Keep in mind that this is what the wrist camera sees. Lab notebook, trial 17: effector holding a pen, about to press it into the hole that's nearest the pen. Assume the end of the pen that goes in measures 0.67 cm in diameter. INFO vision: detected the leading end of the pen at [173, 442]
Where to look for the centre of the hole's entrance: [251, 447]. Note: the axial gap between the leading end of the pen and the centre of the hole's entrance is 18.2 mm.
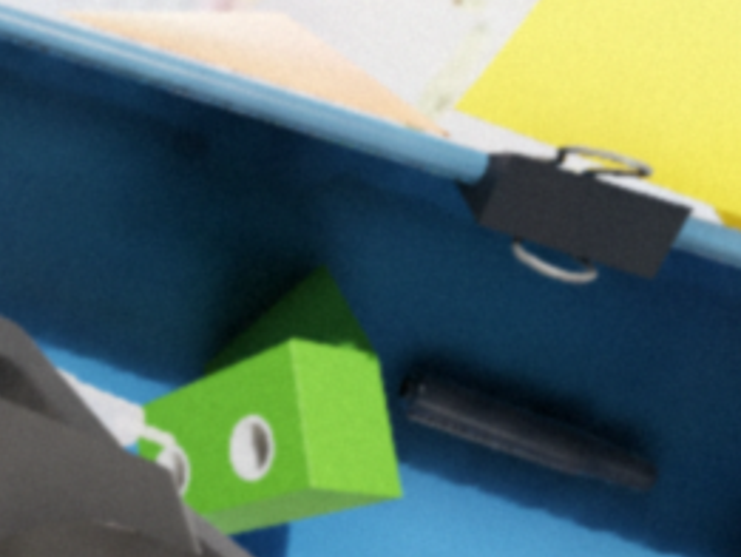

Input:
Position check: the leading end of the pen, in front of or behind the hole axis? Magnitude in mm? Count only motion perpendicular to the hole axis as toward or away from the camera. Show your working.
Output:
Leading end at [173, 442], hole at [251, 447]
Gap along the axis ≈ 18.2 mm
Pushed straight in, it lands at [259, 453]
Its miss has a component of 9.1 px toward the viewer
Scale that way ≈ 3.9 px/mm
Offset = 9.1 / 3.9 = 2.3 mm
Answer: 2.3 mm in front

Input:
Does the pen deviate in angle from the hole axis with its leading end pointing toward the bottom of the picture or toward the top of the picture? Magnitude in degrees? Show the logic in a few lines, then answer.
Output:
Leading end at [173, 442]
10 mm back along its center line: [125, 423]
If it were straight, that would be at [122, 436]
The difference has a component of 12.9 px toward the top of the picture
At about 6.19 px/mm, that's 12.9 / 6.19 = 2.1 mm
Its tail end leans asin(2.1 / 10) = 12° that way, so its leading end points toward the bottom of the picture
Answer: 12 degrees down

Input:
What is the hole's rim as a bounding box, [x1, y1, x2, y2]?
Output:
[233, 421, 269, 474]
